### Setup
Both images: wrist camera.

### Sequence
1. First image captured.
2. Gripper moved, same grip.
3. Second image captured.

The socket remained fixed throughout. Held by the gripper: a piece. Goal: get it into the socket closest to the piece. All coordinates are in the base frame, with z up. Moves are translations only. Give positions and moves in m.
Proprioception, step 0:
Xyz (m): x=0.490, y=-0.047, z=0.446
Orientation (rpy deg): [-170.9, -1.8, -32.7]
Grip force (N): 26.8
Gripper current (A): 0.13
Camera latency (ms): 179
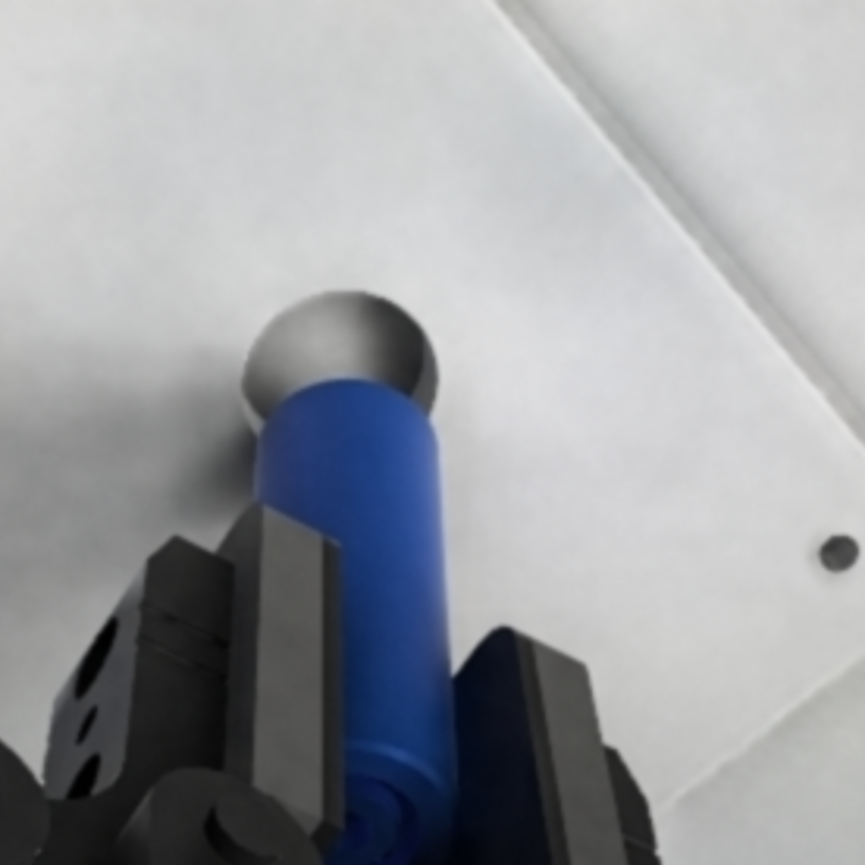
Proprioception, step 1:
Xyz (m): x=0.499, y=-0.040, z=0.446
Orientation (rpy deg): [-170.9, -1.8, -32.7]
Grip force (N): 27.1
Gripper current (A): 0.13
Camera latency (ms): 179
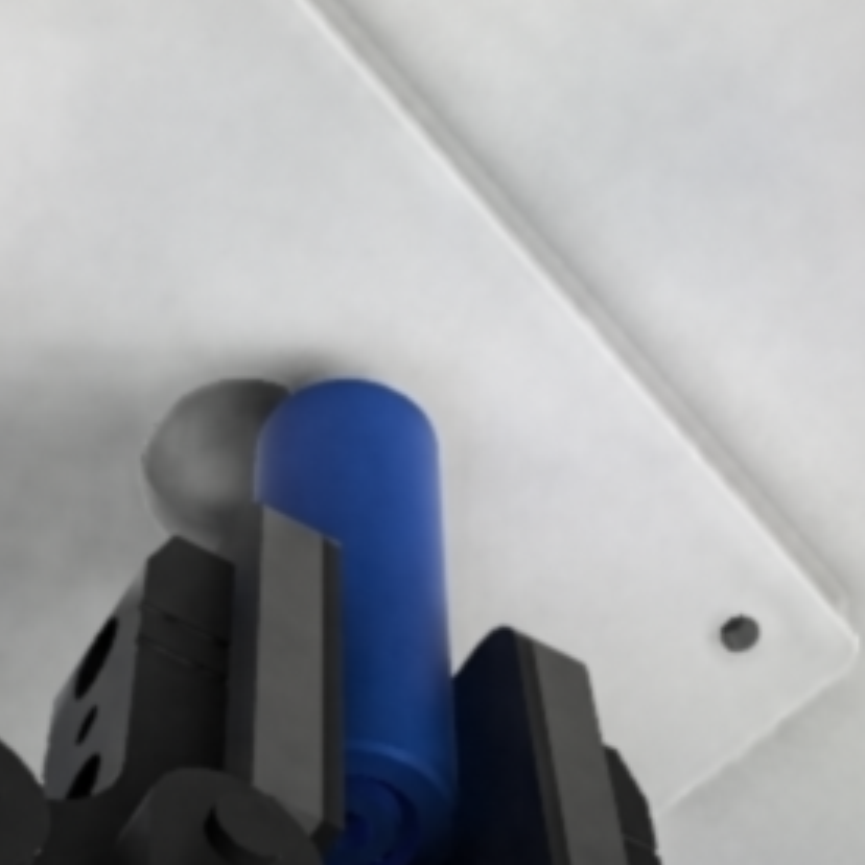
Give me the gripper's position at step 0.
x=0.490, y=-0.047, z=0.446
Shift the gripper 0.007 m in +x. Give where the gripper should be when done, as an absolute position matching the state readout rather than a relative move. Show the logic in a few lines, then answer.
Now at x=0.499, y=-0.040, z=0.446
Move by x=0.007, y=0.000, z=0.000
x: 0.499 + 0.007 = 0.506
y: -0.040 + 0.000 = -0.040
z: 0.446 + 0.000 = 0.446
Answer: x=0.506, y=-0.040, z=0.446
